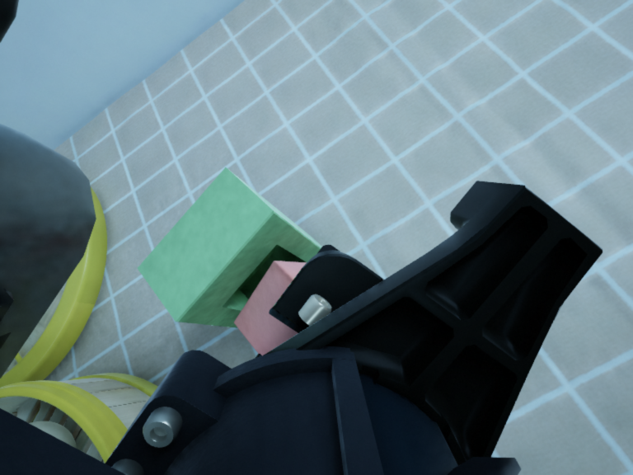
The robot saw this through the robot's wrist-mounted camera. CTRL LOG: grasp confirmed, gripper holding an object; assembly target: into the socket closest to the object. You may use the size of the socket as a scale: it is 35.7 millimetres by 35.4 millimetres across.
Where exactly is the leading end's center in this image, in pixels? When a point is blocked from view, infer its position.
[277, 290]
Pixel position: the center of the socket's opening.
[268, 282]
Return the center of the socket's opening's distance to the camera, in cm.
17.2 cm
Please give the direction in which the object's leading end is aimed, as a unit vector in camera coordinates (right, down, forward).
[-0.67, -0.59, 0.46]
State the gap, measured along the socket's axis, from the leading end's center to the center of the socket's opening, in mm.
6.8 mm
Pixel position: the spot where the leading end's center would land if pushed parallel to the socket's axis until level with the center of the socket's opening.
[267, 280]
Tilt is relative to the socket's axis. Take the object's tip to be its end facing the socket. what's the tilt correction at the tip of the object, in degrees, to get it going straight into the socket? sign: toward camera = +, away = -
+2°
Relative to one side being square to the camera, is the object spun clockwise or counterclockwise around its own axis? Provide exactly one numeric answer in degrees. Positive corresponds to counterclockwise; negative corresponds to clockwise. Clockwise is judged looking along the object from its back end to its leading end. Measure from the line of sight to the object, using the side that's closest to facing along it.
27
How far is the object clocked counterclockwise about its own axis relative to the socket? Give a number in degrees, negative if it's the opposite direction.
15
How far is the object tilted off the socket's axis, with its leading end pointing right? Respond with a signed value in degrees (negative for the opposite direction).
0
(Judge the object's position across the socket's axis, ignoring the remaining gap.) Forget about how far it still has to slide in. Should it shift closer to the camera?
No
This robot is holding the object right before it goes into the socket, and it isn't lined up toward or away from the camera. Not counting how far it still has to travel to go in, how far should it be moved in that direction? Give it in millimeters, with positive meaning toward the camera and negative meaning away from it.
-1.7 mm
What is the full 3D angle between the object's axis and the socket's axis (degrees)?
2°
